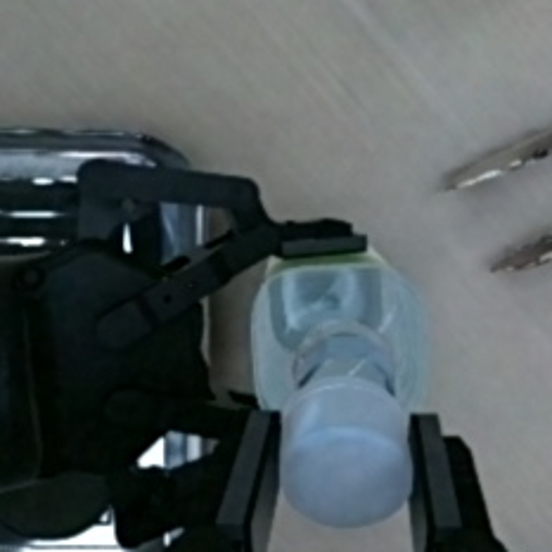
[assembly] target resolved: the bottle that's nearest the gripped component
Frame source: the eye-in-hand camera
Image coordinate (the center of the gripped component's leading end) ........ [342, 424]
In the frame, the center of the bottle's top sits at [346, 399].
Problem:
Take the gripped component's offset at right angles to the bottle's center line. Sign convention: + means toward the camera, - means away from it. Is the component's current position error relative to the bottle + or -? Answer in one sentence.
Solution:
The error is -.

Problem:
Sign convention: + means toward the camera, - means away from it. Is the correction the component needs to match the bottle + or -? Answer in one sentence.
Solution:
The correction is +.

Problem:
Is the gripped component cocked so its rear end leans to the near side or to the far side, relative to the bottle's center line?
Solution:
Far side

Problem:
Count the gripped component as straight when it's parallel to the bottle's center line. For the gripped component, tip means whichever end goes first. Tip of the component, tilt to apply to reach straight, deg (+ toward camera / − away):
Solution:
-17°

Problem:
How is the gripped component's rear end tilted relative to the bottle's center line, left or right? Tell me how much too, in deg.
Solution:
1° left

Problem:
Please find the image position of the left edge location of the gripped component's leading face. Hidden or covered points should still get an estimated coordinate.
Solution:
[281, 423]

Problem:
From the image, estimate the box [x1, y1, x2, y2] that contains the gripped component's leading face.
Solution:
[281, 375, 403, 470]

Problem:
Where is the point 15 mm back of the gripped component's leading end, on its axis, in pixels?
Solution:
[340, 468]

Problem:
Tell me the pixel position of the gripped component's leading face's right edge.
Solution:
[403, 426]

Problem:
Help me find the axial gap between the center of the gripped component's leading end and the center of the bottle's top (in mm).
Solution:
5.7

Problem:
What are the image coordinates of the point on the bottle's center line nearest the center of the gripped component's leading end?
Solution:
[346, 407]
